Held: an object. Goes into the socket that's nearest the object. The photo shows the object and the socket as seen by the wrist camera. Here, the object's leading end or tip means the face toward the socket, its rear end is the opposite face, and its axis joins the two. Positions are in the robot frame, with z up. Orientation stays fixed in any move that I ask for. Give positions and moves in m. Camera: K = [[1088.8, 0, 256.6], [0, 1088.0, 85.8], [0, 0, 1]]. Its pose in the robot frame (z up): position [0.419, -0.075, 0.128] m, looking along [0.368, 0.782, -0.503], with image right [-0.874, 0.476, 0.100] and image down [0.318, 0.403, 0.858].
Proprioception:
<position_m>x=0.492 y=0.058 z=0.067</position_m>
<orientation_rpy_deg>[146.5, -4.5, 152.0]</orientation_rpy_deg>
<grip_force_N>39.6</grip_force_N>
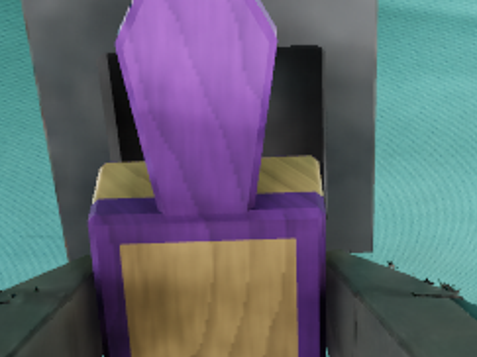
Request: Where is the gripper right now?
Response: x=0.492 y=0.058 z=0.067
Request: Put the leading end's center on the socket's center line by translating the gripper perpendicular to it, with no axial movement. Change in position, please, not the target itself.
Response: x=-0.003 y=-0.005 z=-0.003
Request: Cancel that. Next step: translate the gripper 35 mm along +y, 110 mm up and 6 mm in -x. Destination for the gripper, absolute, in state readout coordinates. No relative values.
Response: x=0.486 y=0.093 z=0.177
